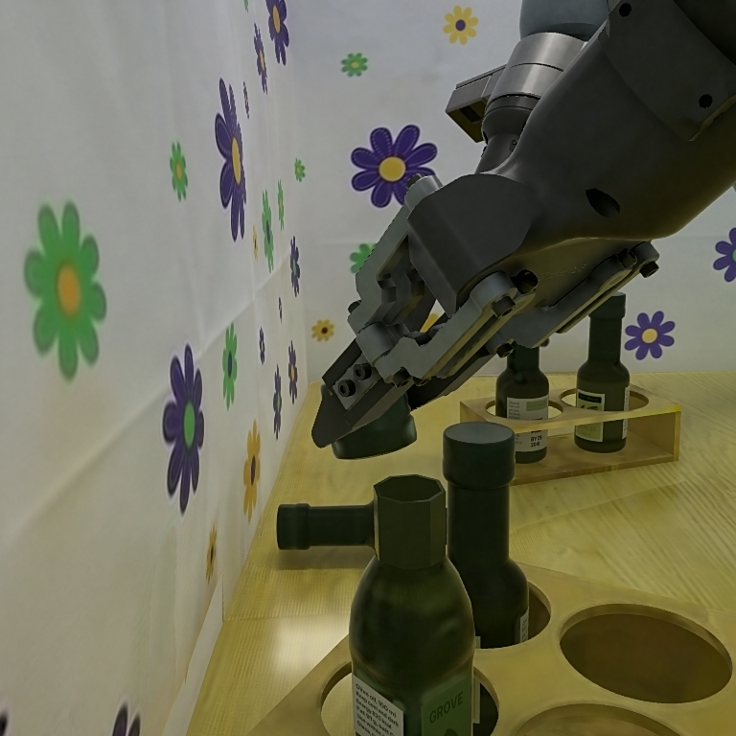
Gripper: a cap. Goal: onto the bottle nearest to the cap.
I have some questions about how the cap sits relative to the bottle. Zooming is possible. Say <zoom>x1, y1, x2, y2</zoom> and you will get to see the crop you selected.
<zoom>280, 330, 530, 580</zoom>
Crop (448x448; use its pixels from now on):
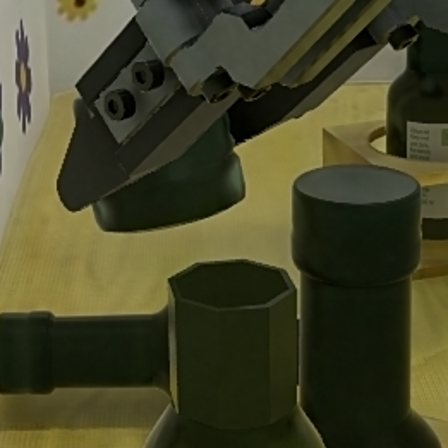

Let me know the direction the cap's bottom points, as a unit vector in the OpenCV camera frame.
[0.22, 0.97, 0.06]

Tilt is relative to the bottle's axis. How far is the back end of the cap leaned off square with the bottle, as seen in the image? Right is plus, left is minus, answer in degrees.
-11°

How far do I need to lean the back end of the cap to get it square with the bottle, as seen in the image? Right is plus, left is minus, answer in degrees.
11°

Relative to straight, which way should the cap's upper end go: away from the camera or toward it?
Its upper end should go toward the camera.

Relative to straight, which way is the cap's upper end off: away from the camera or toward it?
Its upper end is off away from the camera.

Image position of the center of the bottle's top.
(231,283)

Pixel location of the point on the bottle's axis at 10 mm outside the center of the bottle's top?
(230,237)

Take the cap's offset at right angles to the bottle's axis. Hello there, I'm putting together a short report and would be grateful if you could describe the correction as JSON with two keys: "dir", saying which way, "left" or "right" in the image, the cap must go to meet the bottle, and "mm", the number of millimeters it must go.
{"dir": "right", "mm": 11.4}

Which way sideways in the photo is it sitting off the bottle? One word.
left

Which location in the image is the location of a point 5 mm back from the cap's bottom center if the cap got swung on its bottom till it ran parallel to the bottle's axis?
(172,192)

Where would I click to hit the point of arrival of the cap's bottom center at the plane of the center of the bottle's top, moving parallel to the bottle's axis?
(174,264)

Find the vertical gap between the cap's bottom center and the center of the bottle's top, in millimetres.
10.8

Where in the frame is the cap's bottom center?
(173,215)

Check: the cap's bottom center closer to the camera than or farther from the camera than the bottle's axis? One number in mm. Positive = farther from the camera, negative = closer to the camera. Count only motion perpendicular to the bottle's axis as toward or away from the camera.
10.3

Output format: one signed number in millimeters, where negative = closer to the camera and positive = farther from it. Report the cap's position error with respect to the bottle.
10.3

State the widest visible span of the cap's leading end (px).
150

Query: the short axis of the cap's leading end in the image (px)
26

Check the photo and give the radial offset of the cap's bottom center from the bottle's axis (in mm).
15.4
